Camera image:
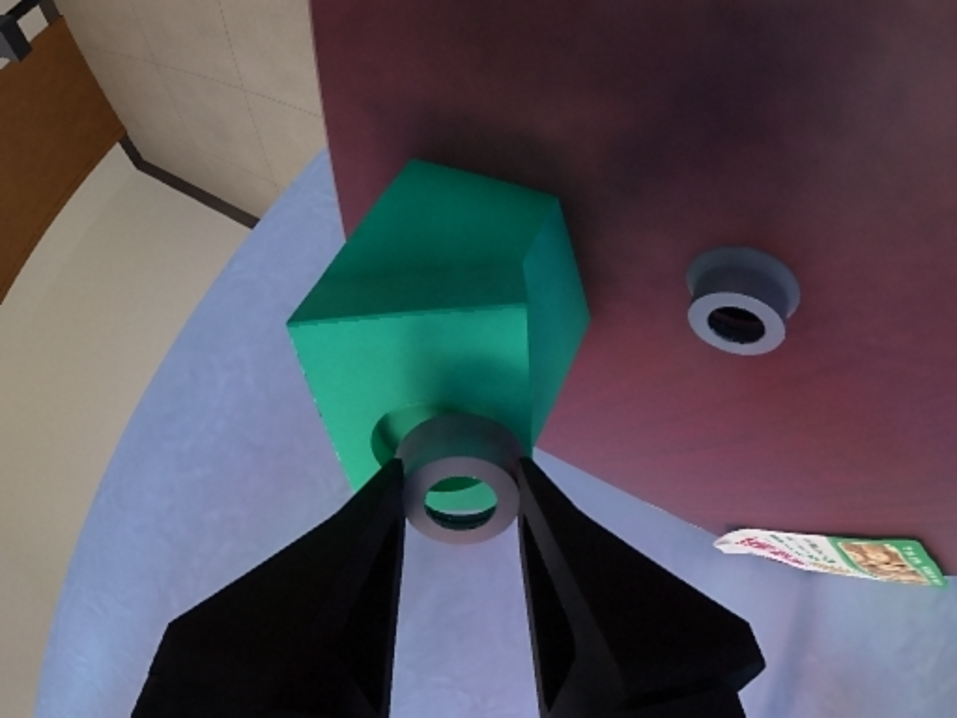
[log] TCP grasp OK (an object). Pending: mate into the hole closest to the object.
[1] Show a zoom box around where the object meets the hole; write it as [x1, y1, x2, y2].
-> [300, 310, 670, 680]
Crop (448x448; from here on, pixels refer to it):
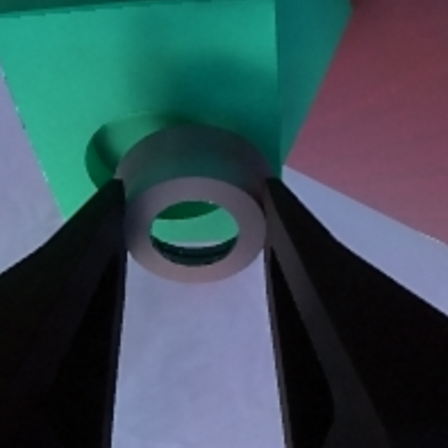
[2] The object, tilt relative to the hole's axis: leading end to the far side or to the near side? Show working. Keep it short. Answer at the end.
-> If it were straight, the object would be seen about 49° from end-on
It's seen about 37° from end-on
Its tail end leans 49 - 37 = 12° to the near side, so its leading end points to the far side
Answer: Far side
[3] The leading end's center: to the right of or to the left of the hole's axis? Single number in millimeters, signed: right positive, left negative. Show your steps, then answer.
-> Leading end at [194, 193], hole at [163, 171]
Gap along the axis ≈ 6.3 mm
Pushed straight in, it lands at [195, 173]
Its miss has a component of 32.8 px right
Scale that way ≈ 4.11 px/mm
Offset = 32.8 / 4.11 = 8.0 mm
Answer: 8.0
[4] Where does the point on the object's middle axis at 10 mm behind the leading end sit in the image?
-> [194, 219]
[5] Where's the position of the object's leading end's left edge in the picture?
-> [113, 185]
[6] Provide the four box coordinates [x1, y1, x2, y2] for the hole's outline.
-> [84, 110, 243, 219]
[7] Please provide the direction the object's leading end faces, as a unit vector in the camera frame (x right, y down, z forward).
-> [-0.03, -0.38, 0.92]
